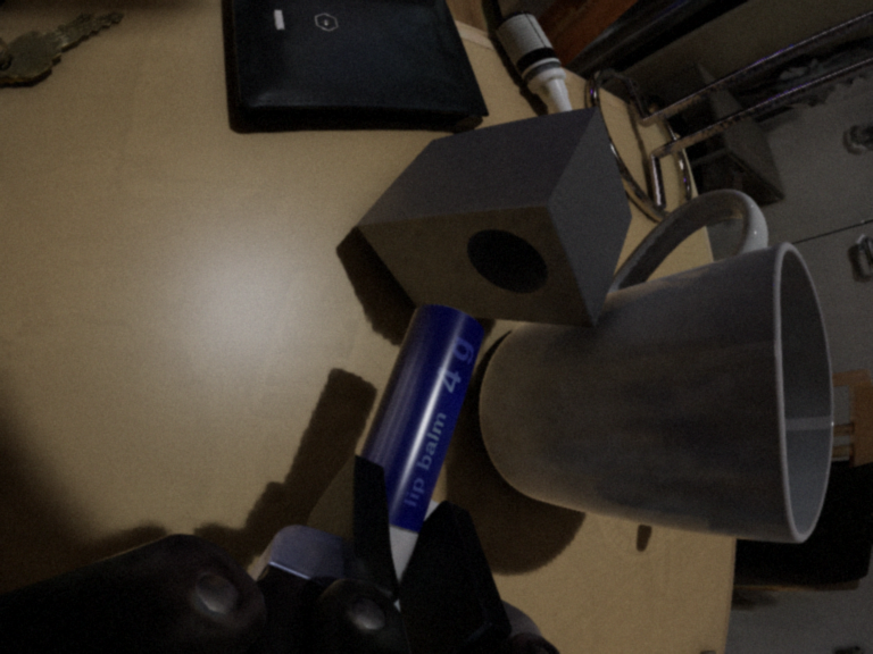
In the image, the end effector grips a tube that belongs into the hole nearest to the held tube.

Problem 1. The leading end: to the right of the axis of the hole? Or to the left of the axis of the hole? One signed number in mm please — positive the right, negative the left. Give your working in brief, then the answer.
Leading end at [449, 322], hole at [506, 263]
Gap along the axis ≈ 24.7 mm
Pushed straight in, it lands at [488, 257]
Its miss has a component of 18.2 px to the left
Scale that way ≈ 3.51 px/mm
Offset = 18.2 / 3.51 = 5.2 mm
Final answer: -5.2
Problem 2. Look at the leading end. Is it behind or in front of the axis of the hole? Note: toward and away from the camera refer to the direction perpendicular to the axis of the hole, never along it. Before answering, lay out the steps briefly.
Leading end at [449, 322], hole at [506, 263]
Gap along the axis ≈ 24.7 mm
Pushed straight in, it lands at [488, 257]
Its miss has a component of 4.0 px away from the viewer
Scale that way ≈ 2.12 px/mm
Offset = 4.0 / 2.12 = 1.9 mm
Final answer: Behind
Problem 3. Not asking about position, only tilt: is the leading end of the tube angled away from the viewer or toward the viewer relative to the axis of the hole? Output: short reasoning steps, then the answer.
If it were straight, the tube would be seen about 63° from end-on
It's seen about 65° from end-on
Its tail end leans 65 - 63 = 2° away from the viewer, so its leading end points toward the viewer
Final answer: Toward
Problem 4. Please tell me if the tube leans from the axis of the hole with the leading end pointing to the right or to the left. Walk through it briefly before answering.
Leading end at [449, 322]
30 mm back along its center line: [411, 431]
If it were straight, that would be at [390, 420]
The difference has a component of 23.6 px to the right
At about 4.26 px/mm, that's 23.6 / 4.26 = 5.5 mm
Its tail end leans asin(5.5 / 30) = 11° that way, so its leading end points to the left
Final answer: Left
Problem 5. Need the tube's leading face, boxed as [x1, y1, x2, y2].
[414, 302, 484, 340]
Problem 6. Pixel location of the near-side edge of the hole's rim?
[521, 238]
